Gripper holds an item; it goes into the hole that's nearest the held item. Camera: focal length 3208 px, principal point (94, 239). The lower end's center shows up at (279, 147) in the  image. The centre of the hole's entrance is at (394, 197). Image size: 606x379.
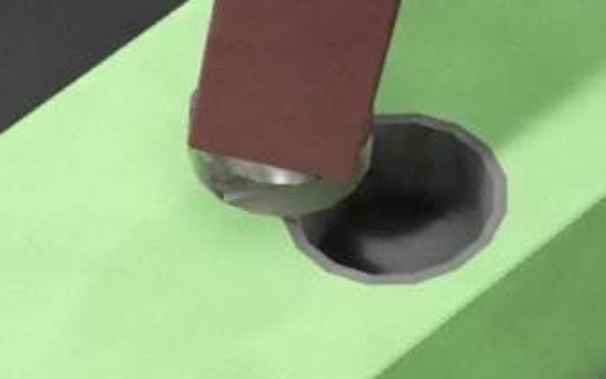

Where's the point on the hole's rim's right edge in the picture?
(495, 186)

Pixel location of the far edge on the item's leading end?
(272, 79)

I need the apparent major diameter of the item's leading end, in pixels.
184 px

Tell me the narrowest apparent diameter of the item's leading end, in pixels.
136 px

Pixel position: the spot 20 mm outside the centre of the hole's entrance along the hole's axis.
(385, 95)

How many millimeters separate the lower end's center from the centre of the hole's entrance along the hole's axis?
10.8 mm

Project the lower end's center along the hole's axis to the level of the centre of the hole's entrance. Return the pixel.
(286, 201)

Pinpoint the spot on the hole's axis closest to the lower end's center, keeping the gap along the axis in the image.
(389, 143)

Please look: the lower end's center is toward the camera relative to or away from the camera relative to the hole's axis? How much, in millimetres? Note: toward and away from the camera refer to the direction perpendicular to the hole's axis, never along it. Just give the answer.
Away, 1.4 mm
